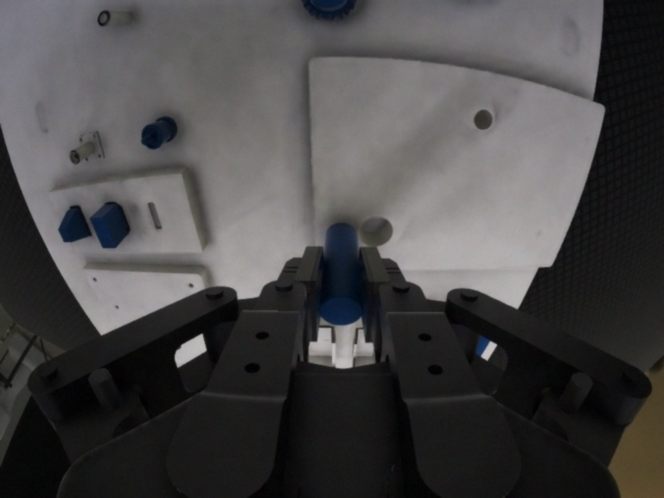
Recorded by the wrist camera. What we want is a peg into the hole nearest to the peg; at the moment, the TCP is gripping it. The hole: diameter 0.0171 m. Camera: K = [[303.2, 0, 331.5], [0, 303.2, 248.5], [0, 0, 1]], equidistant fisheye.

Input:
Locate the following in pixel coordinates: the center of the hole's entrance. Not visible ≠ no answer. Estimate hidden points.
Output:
[375, 232]
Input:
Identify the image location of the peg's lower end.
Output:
[341, 236]
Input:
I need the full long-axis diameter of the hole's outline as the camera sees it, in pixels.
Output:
35 px
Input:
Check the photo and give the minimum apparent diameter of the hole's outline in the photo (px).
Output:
29 px
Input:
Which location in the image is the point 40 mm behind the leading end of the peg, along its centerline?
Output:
[341, 294]
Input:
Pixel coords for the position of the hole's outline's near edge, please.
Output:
[374, 217]
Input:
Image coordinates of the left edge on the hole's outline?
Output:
[358, 233]
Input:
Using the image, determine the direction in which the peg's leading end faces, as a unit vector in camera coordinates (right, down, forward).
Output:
[0.03, -0.58, 0.82]
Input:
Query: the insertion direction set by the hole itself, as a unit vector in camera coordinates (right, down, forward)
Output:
[0.02, -0.59, 0.81]
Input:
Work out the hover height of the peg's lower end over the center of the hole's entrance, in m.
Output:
0.0041 m
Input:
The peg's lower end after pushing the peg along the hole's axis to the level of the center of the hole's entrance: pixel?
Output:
[341, 231]
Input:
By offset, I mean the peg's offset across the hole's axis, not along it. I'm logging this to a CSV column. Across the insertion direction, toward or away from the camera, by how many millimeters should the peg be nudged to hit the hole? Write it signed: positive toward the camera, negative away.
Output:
-2.3
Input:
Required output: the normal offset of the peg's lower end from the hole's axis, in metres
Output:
0.0169 m
